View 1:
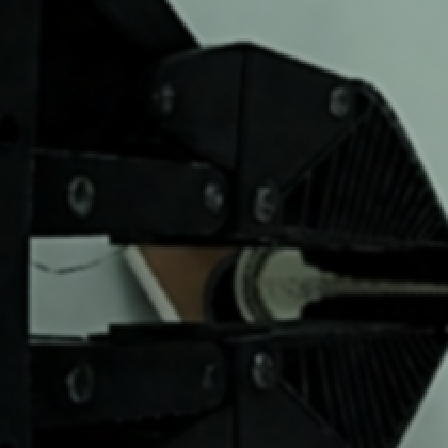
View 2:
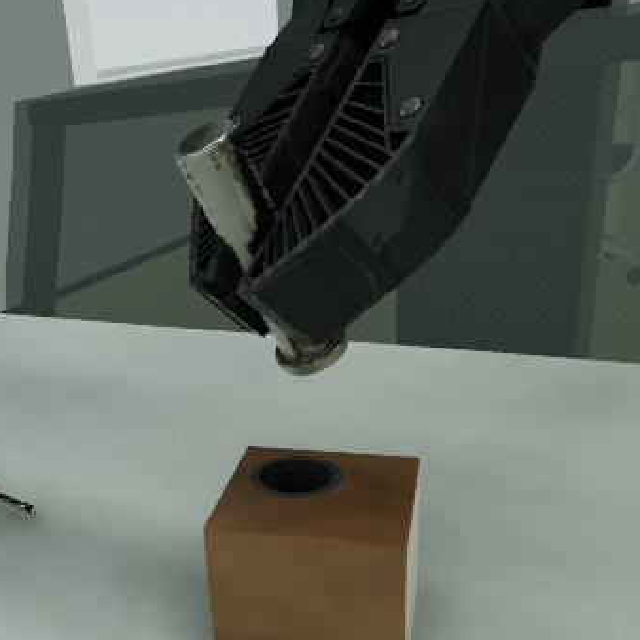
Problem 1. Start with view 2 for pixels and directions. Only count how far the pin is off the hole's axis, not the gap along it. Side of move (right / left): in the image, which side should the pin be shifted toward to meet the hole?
Left
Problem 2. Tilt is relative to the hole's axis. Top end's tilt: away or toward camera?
toward
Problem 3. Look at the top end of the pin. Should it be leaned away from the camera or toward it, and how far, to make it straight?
Away from the camera, 20 degrees
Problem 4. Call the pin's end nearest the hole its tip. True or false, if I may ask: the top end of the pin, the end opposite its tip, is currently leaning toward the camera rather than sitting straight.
True
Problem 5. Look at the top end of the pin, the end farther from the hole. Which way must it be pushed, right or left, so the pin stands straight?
Right
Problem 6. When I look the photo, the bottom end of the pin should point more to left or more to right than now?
left
